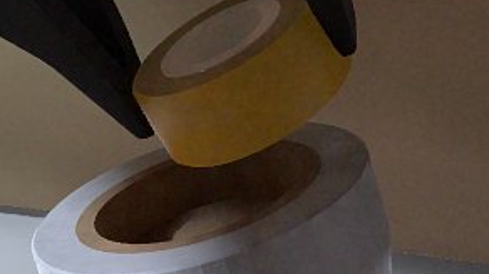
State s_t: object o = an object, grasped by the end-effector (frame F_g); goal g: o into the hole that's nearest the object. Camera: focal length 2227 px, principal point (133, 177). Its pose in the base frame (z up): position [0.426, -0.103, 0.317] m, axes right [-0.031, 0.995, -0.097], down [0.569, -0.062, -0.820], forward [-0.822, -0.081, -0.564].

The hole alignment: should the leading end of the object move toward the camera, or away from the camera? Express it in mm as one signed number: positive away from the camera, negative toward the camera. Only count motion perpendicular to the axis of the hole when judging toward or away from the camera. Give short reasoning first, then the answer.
Leading end at (262, 108), hole at (197, 194)
Gap along the axis ≈ 8.1 mm
Pushed straight in, it lands at (272, 143)
Its miss has a component of 26.6 px away from the camera
Scale that way ≈ 1.65 px/mm
Offset = 26.6 / 1.65 = 16.1 mm
Answer: -16.1
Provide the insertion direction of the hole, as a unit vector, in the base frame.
[0.23, 0.21, -0.95]
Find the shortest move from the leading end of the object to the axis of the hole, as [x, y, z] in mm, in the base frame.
[18.4, -15.6, 1.0]
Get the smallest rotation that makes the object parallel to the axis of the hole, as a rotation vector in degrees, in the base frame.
[-12, -4, -4]
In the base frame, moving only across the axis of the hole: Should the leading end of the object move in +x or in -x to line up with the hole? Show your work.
Move right ≈ -17.9 mm, along [-0.16, 0.97, 0.17]
Move away from the camera ≈ -16.2 mm, along [-0.96, -0.11, -0.26]
x: -17.9 × -0.16 + -16.2 × -0.96 = 18.4 mm
Answer: +x
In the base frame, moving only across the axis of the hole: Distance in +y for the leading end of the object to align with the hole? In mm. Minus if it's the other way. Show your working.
Move right ≈ -17.9 mm, along [-0.16, 0.97, 0.17]
Move away from the camera ≈ -16.2 mm, along [-0.96, -0.11, -0.26]
y: -17.9 × 0.97 + -16.2 × -0.11 = -15.6 mm
Answer: -15.6
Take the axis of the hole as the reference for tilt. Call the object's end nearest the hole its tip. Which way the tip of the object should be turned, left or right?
It should be turned to the left.
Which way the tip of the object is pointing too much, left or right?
It points too much to the right.
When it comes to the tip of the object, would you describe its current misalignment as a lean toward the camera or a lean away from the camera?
Away
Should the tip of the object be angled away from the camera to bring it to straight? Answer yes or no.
no
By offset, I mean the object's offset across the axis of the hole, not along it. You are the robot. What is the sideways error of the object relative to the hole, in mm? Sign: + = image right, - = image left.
+17.9 mm
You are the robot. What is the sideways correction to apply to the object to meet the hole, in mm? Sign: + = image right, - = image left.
-17.9 mm
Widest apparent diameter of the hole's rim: 217 px
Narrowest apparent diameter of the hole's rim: 75 px
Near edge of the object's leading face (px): (276, 145)
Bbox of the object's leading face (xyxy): [172, 49, 353, 171]
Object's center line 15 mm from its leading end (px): (228, 50)
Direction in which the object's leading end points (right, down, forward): [0.49, 0.79, 0.36]
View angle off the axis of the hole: 70°
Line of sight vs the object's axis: 69°
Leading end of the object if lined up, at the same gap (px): (186, 158)
